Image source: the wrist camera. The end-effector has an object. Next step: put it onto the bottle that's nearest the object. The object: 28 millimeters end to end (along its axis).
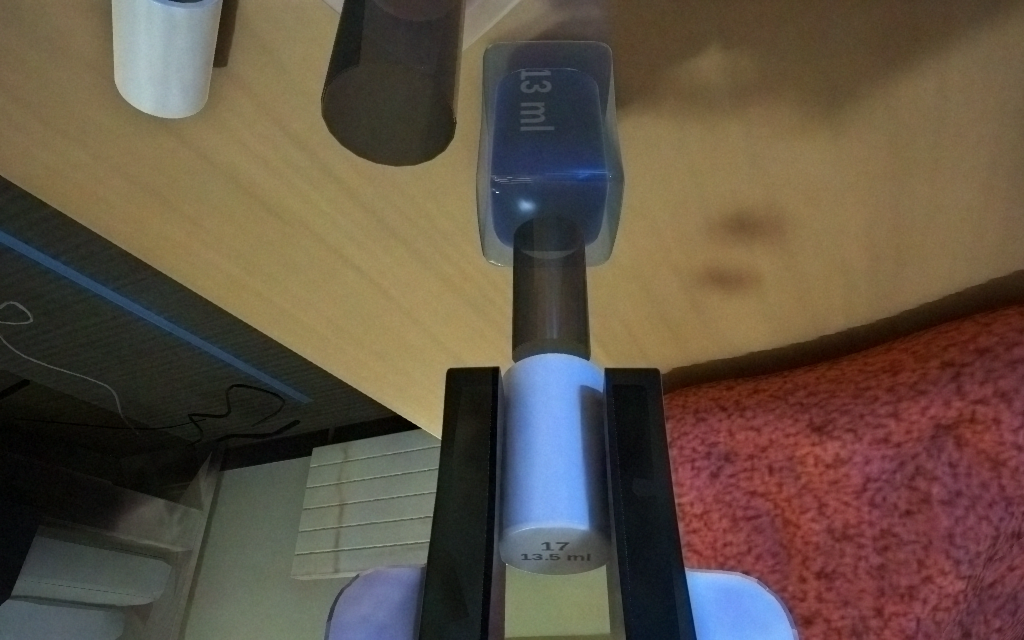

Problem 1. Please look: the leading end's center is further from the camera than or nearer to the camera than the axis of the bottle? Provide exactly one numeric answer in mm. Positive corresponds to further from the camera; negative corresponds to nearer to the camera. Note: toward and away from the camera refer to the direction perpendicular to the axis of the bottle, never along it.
-0.3

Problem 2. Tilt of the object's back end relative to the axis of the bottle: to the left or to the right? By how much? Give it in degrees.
1 deg left

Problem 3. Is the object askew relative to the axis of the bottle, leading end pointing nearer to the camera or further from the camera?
Further
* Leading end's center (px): (553, 386)
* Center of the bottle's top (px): (551, 357)
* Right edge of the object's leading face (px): (606, 386)
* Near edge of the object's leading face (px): (552, 352)
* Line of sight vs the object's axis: 53 deg

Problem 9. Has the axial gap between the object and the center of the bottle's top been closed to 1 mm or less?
No
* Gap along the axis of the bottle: 5.6 mm
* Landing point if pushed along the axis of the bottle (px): (552, 356)
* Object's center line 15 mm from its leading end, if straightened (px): (555, 478)
